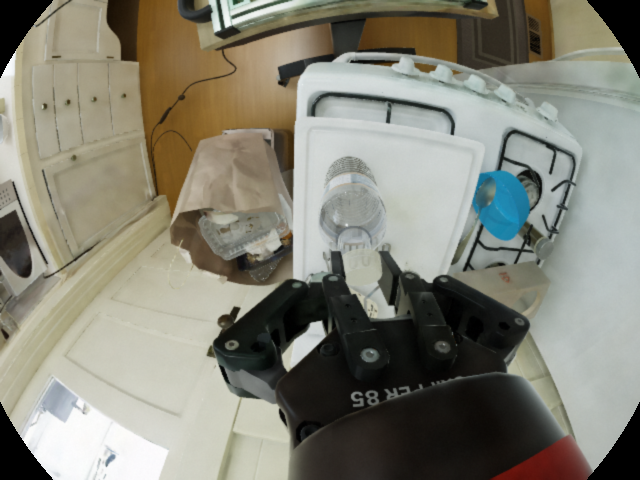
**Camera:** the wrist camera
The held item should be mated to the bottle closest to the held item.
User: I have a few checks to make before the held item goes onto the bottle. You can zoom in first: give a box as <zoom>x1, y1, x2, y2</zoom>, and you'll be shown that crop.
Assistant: <zoom>300, 210, 400, 310</zoom>
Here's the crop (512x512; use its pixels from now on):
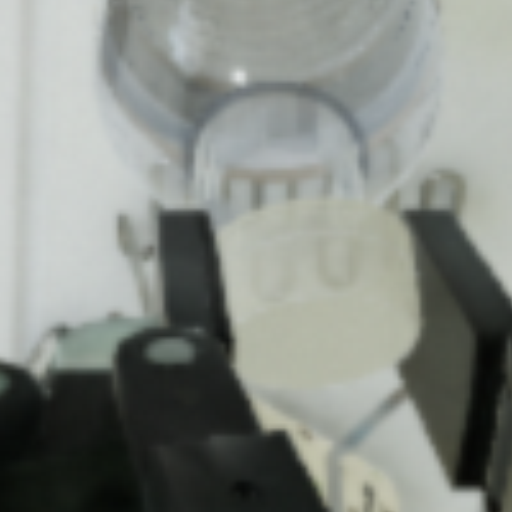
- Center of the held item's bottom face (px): (307, 257)
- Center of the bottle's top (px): (278, 204)
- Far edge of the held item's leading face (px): (308, 308)
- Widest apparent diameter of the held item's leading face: 210 px
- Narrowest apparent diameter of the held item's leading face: 109 px
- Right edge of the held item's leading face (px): (411, 246)
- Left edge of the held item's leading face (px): (202, 267)
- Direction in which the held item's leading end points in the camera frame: [-0.01, -0.80, 0.60]
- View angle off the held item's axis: 59°
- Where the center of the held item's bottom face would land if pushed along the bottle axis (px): (301, 185)
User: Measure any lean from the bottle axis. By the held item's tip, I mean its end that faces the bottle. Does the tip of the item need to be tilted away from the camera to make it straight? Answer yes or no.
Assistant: yes
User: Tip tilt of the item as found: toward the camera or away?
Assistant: As found, the tip is tilted 23° toward the camera.
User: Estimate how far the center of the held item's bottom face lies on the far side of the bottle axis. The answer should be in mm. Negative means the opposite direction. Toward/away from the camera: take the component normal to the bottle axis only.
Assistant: -2.9
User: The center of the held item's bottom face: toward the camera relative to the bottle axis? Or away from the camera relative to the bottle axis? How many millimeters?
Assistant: 2.9 mm toward
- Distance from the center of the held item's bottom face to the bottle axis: 4.6 mm
